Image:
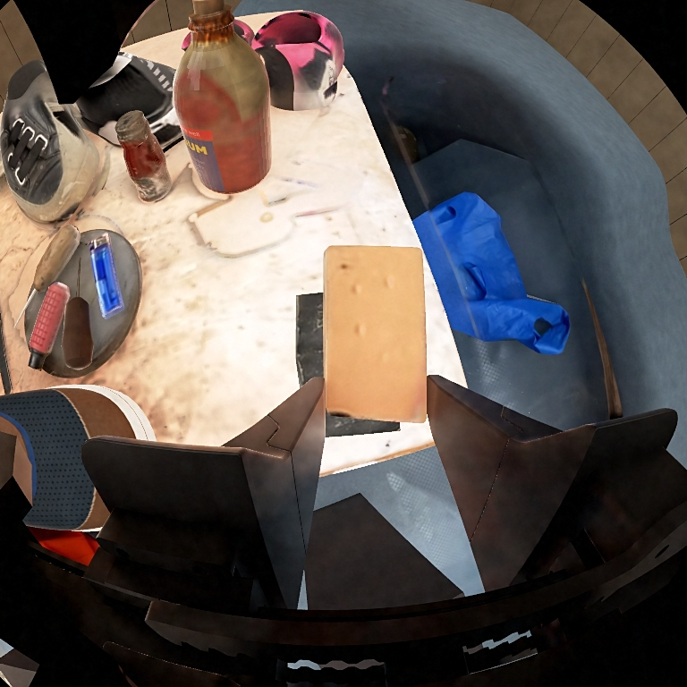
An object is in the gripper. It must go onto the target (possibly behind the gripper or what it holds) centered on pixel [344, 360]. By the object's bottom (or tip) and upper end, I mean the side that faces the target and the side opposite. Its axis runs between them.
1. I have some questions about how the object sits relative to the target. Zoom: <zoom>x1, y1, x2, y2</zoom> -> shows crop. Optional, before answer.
<zoom>160, 190, 510, 540</zoom>
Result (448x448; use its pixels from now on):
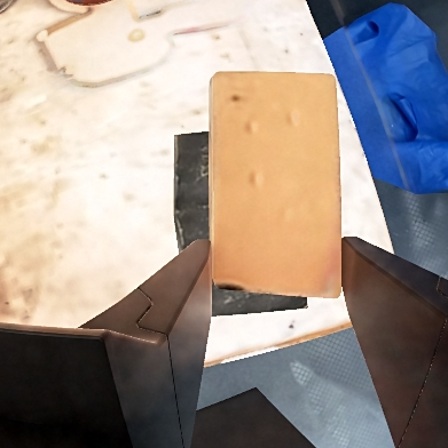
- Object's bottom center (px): [268, 178]
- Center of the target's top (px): [236, 218]
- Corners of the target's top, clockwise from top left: [166, 131], [282, 124], [309, 307], [184, 323]
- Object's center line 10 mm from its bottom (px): [273, 174]
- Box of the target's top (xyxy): [166, 124, 309, 323]
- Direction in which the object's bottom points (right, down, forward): [-0.07, 0.08, 0.99]
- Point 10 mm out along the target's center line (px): [239, 214]
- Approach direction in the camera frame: [-0.14, 0.24, 0.96]

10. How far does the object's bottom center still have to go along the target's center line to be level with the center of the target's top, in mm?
Can't tell exactly from nearly end-on: probably 96 to 121 mm. A look from the side would help.
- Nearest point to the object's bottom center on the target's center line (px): [291, 147]
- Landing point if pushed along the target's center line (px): [223, 235]

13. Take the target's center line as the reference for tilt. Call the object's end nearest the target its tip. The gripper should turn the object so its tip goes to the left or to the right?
So the tip goes to the left.

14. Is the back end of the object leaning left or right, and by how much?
Left, 4°

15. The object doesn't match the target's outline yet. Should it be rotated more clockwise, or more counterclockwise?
It should be rotated more counterclockwise.

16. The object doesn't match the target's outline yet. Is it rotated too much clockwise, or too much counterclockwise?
It's rotated too much clockwise.

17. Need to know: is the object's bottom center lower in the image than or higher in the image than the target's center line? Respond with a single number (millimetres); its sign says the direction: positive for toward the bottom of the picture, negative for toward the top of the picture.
10.1

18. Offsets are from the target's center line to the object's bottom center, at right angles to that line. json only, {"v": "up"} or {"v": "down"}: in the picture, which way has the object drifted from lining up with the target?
{"v": "down"}

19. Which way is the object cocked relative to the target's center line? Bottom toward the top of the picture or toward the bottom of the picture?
Up

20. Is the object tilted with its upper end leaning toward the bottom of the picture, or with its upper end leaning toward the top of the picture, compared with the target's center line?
Down
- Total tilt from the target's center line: 10 degrees
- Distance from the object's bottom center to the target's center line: 12.5 mm
